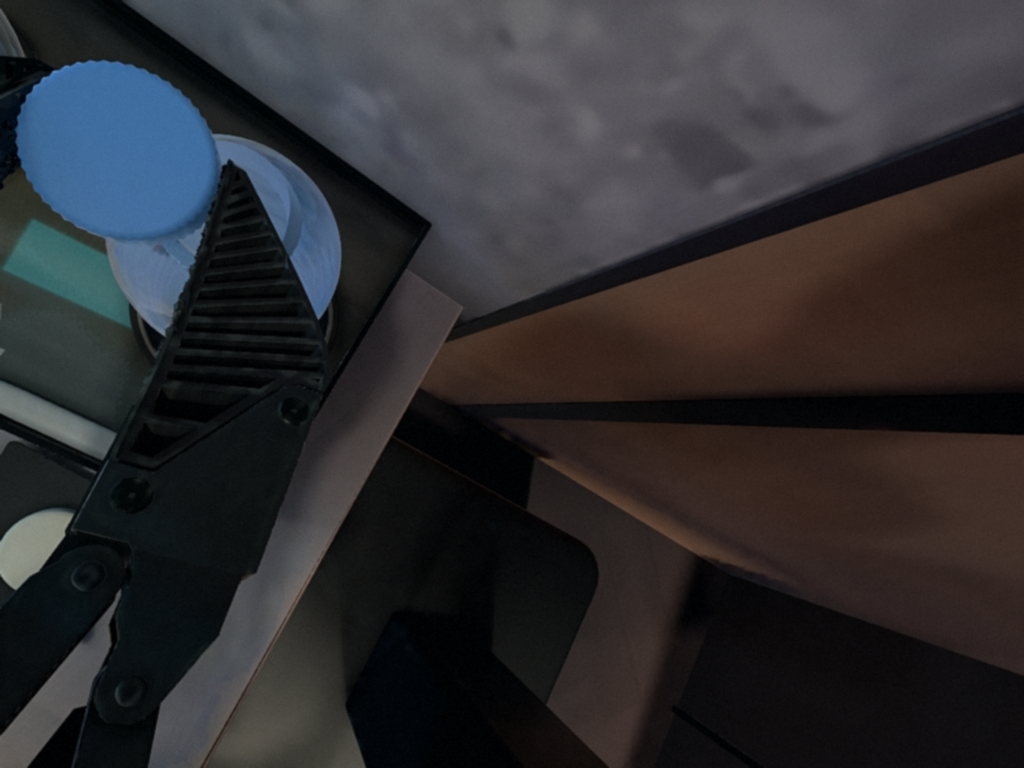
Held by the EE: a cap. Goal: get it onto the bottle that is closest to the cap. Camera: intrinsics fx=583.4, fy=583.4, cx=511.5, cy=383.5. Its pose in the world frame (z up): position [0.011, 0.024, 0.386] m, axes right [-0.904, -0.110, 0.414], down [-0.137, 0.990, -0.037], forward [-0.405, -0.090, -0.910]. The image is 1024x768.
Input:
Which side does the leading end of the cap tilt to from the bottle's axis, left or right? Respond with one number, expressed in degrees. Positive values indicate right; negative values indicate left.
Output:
4
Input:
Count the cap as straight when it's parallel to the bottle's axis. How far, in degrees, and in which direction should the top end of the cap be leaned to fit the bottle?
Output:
4° to the right
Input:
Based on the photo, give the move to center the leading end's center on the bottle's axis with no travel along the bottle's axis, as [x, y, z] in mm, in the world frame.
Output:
[-16.1, -0.1, 0.0]
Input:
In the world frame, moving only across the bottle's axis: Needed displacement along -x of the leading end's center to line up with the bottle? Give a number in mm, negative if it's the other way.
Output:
16
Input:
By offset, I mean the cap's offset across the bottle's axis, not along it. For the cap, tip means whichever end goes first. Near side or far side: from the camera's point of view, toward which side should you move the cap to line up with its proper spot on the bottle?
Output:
Near side
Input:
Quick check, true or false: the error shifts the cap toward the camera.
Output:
False
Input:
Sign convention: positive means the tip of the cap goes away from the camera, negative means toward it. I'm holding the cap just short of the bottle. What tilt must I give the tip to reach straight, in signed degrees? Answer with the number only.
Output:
-10
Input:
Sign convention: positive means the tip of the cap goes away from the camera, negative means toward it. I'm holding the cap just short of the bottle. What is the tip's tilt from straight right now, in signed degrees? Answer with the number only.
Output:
10
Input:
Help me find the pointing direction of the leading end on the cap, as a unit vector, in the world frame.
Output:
[0.01, -0.18, -0.98]
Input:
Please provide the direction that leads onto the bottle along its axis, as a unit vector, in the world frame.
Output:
[0.00, 0.00, -1.00]
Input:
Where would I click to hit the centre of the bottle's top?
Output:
[228, 198]
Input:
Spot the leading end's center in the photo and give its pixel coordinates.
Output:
[136, 167]
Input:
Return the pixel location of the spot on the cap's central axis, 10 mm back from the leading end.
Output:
[126, 156]
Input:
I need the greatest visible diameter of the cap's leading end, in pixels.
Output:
190
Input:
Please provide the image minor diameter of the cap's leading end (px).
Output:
155
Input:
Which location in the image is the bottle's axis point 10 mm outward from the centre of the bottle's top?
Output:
[226, 182]
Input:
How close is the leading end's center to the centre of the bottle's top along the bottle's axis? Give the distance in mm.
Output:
6 mm
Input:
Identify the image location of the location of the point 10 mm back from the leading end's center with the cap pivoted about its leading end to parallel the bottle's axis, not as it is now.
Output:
[127, 146]
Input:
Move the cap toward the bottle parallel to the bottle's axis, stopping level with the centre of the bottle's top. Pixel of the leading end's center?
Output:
[142, 178]
